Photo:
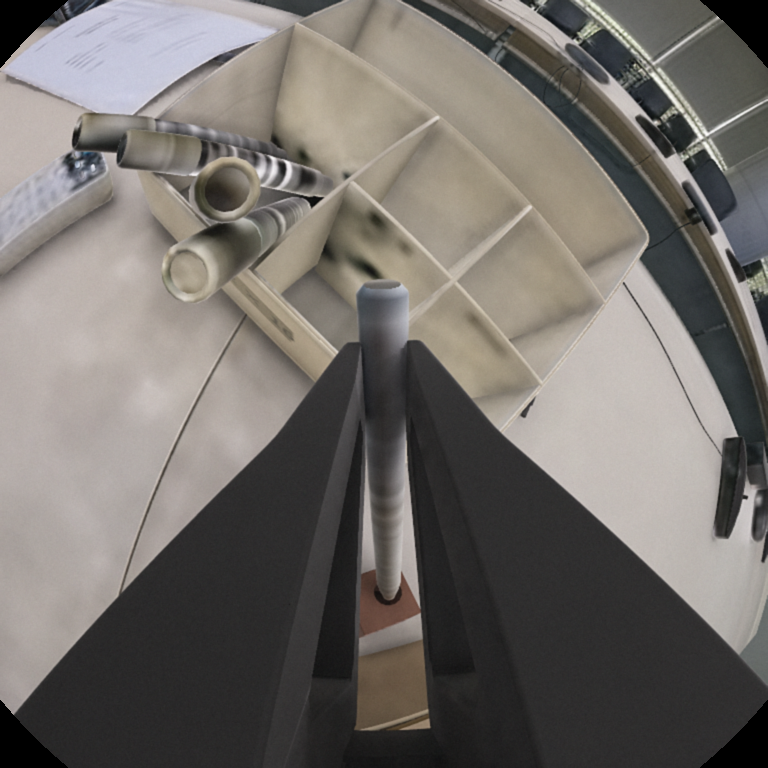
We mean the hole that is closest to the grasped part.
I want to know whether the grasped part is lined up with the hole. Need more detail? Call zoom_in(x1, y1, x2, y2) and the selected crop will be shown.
zoom_in(350, 550, 450, 650)
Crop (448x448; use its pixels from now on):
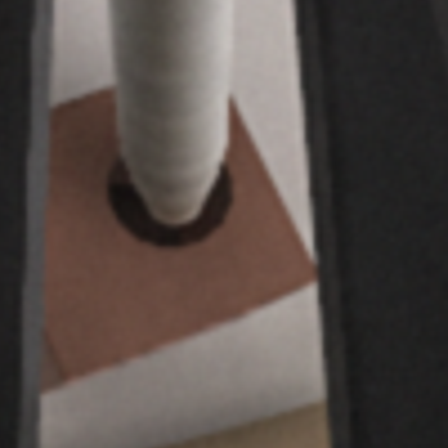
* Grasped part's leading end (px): (174, 203)
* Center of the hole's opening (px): (170, 188)
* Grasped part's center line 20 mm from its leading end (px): (173, 124)
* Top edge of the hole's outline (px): (170, 130)
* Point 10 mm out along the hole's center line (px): (189, 169)
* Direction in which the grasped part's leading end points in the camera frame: [0.02, 0.84, 0.54]
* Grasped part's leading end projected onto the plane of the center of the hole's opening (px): (171, 206)

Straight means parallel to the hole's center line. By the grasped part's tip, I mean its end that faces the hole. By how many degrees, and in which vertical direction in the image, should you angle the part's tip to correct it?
11° up

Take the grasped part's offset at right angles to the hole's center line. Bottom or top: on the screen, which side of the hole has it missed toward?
bottom

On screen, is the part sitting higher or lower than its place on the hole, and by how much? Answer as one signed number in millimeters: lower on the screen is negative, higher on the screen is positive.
-1.9 mm

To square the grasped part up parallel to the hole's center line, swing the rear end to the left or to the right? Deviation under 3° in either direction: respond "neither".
Right

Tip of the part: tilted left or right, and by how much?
Right by 10°
